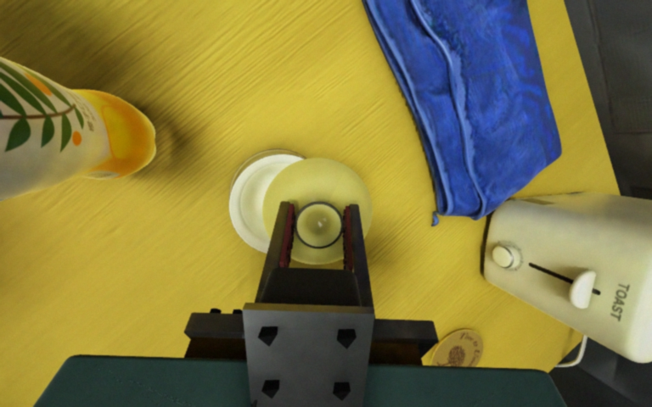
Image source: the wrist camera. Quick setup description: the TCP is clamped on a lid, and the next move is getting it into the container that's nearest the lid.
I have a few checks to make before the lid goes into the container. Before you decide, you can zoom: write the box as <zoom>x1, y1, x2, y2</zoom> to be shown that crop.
<zoom>210, 50, 470, 310</zoom>
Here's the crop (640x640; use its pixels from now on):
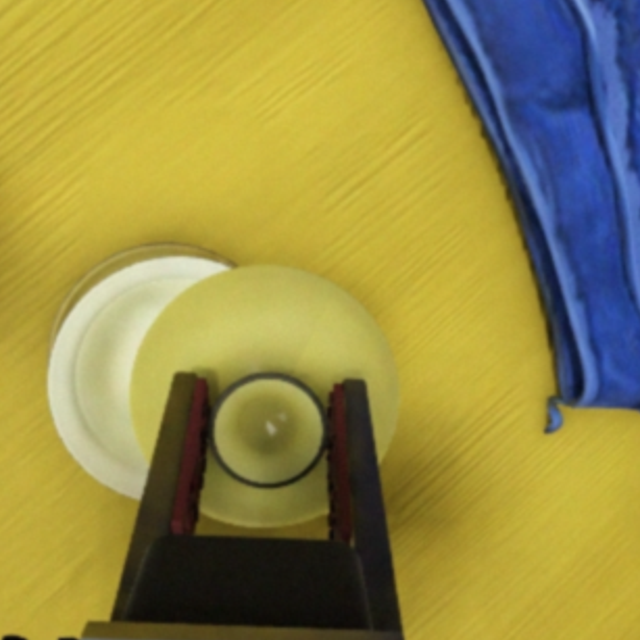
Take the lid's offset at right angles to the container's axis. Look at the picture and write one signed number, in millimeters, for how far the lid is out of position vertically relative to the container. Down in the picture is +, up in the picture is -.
-6 mm
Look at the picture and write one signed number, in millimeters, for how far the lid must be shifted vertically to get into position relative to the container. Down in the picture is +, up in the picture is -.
+6 mm
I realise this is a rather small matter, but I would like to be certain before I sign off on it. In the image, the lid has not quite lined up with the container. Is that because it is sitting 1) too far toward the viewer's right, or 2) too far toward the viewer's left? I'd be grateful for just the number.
1
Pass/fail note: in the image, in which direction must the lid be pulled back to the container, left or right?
Left
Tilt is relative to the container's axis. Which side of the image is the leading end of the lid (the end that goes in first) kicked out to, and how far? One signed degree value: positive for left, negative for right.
-12°
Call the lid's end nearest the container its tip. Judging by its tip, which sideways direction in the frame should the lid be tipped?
Left
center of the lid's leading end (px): (265, 400)
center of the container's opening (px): (183, 385)
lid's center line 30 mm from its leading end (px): (268, 430)
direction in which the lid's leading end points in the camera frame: [-0.05, -0.20, 0.98]
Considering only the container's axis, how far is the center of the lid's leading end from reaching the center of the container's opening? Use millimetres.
Can't tell exactly when looking along the axis: about 43 to 66 mm. A side view would help.
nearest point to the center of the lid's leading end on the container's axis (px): (201, 427)
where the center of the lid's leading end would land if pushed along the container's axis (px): (233, 364)
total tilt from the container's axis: 12 degrees
